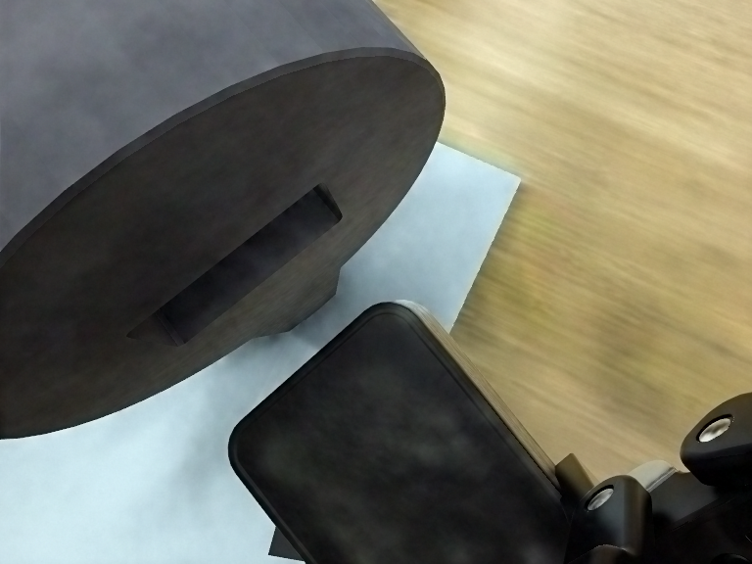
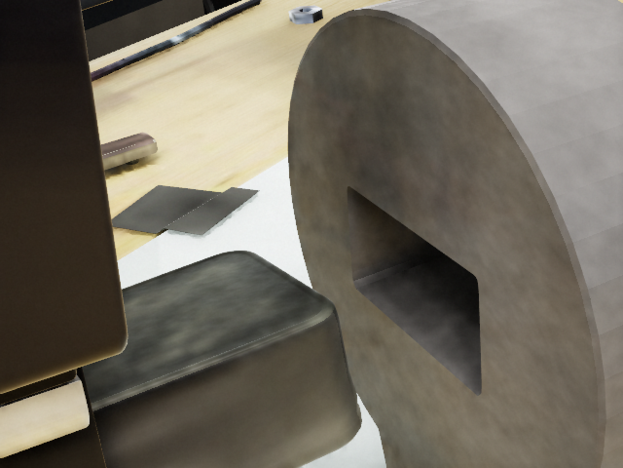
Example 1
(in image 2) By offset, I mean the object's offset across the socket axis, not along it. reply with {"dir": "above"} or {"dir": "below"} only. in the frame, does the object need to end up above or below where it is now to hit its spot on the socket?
{"dir": "above"}
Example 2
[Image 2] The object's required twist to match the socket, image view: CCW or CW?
CW
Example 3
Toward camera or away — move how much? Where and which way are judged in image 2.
0.7 mm toward the camera.
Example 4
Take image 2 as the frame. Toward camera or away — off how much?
0.7 mm away from the camera.
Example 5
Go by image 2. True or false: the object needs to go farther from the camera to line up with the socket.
False
